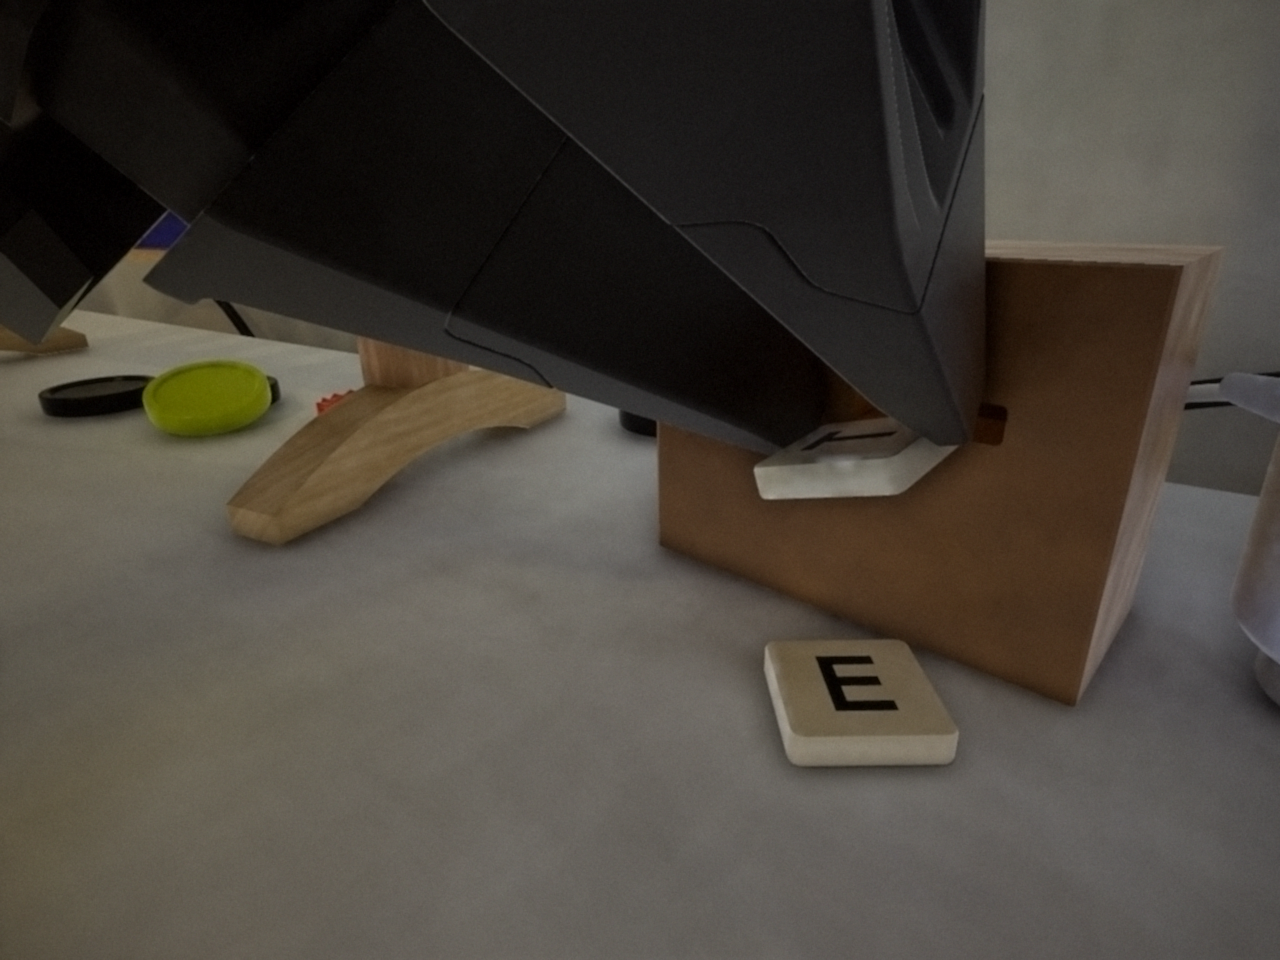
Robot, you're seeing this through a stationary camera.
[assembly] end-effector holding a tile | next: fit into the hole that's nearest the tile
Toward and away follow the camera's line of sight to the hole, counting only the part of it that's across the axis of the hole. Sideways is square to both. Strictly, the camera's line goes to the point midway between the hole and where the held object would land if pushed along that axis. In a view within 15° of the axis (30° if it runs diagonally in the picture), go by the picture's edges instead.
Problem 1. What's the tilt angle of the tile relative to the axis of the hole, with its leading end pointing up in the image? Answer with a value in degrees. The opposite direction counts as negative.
3.5
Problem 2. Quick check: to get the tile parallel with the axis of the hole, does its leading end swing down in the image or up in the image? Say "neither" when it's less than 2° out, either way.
Down
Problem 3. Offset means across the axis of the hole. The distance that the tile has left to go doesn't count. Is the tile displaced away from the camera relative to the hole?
Yes
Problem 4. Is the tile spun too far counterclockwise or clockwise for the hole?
Counterclockwise
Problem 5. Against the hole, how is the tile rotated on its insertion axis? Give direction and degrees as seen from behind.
Anticlockwise 17.0°
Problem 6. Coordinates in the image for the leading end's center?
(890, 432)
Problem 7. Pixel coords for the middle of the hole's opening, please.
(925, 412)
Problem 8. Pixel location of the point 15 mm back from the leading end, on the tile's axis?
(836, 468)
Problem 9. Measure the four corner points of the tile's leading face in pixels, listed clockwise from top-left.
(823, 423), (959, 407), (966, 442), (830, 453)
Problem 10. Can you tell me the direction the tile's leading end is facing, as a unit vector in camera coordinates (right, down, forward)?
[0.66, -0.34, 0.67]
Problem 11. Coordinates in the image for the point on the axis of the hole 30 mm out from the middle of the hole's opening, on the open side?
(803, 475)
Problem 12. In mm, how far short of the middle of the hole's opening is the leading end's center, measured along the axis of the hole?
1 mm
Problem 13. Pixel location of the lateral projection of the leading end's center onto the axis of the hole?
(921, 414)
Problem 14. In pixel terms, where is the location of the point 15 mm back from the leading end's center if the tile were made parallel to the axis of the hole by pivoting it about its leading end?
(834, 461)
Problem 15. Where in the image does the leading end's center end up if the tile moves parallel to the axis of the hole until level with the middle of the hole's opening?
(894, 430)
